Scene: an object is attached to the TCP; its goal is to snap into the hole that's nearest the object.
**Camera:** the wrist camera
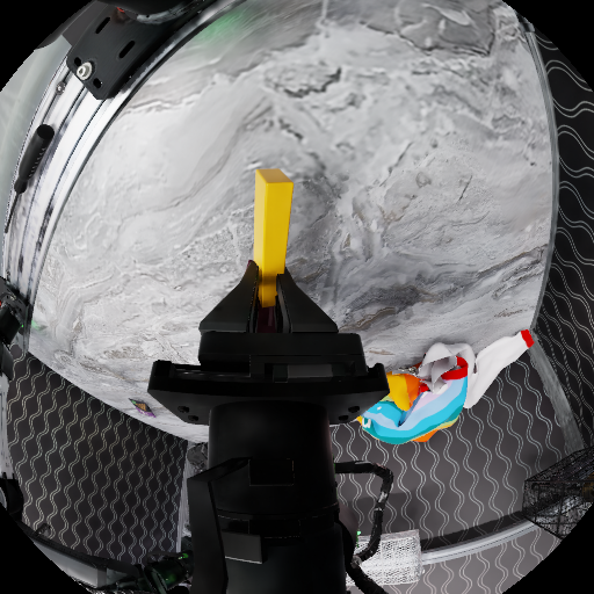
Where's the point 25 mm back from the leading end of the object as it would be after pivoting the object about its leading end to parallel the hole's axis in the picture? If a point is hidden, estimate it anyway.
(277, 268)
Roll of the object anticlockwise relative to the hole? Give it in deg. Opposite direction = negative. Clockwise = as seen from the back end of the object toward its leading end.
18.4
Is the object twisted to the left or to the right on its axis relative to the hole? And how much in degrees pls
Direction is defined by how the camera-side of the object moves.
Right, 18.4 degrees
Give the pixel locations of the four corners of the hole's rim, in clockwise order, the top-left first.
(251, 290), (273, 296), (271, 326), (246, 320)
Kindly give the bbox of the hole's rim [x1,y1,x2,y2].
[246, 290, 273, 326]
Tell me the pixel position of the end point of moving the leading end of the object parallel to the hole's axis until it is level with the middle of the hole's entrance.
(261, 306)
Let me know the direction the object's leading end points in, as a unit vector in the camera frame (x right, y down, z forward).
[-0.11, 0.71, 0.70]
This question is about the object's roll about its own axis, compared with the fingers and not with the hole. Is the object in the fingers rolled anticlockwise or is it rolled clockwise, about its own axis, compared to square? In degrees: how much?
Anticlockwise, 14.8 degrees
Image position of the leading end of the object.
(267, 293)
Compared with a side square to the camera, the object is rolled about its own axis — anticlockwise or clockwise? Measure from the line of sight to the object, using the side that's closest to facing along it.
Anticlockwise
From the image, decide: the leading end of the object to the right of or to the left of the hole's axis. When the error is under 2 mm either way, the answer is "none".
none
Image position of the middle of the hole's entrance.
(261, 307)
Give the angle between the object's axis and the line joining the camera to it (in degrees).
46.1 degrees
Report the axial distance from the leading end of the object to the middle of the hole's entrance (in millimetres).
15.2 mm
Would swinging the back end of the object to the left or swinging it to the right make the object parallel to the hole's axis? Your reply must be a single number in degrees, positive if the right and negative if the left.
14.9
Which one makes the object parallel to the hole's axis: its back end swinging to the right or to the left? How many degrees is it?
Right, 14.9 degrees
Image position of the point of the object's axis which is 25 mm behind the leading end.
(268, 266)
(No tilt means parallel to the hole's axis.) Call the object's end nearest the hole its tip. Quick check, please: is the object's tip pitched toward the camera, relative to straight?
No
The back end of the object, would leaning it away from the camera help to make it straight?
Yes
